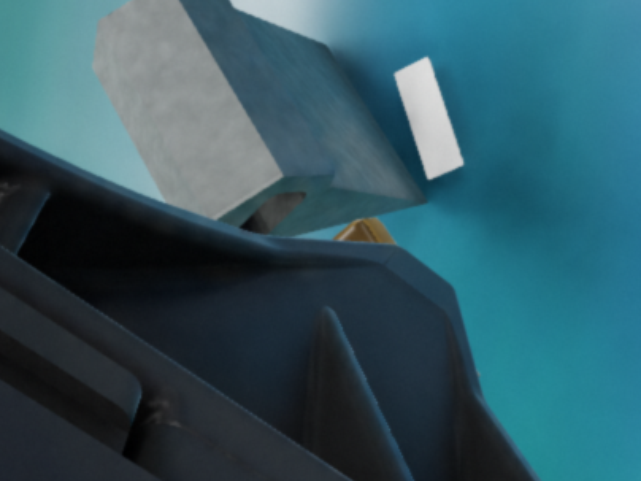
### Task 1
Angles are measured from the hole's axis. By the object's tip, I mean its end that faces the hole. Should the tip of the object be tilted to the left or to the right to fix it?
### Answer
The tip should be tilted to the right.
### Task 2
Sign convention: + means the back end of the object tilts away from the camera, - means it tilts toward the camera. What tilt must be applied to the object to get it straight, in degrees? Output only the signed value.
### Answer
-3.6
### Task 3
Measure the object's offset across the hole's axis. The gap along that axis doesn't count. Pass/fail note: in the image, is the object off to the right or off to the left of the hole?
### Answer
Off to the right
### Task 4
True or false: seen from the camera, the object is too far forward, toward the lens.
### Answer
True
